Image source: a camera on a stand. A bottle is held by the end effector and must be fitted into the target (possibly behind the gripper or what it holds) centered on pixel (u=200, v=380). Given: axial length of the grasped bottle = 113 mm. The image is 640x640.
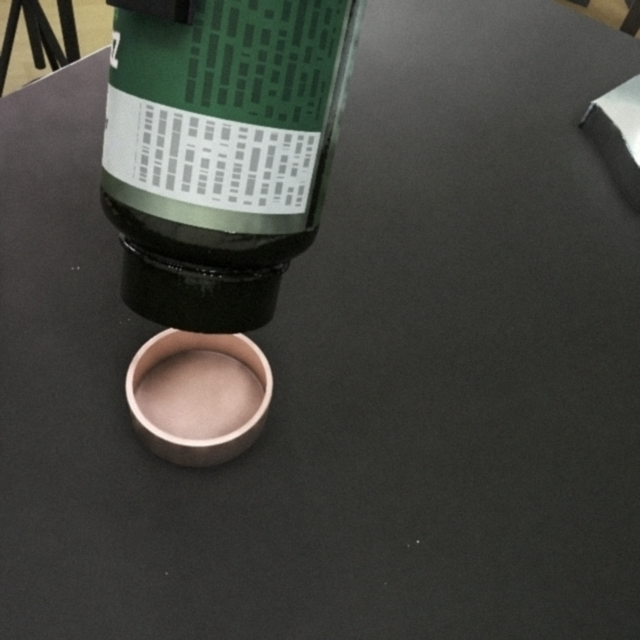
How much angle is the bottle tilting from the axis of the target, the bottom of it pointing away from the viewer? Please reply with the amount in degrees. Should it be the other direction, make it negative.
-28
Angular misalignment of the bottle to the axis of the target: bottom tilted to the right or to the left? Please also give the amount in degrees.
left, 8°
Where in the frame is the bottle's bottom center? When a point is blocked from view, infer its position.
(199, 300)
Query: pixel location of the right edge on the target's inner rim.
(267, 379)
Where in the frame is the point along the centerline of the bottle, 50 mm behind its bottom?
(222, 140)
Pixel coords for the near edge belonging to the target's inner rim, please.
(200, 440)
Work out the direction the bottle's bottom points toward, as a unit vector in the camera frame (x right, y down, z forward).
[-0.20, 0.90, 0.39]
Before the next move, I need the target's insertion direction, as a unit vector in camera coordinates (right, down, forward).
[-0.14, 0.61, 0.78]
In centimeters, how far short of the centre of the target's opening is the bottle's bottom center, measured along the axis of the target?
4.73 cm
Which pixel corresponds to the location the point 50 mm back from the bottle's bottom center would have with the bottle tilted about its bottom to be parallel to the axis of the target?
(199, 176)
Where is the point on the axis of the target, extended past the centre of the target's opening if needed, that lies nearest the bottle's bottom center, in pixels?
(200, 299)
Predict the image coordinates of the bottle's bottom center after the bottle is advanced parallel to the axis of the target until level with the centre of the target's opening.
(199, 381)
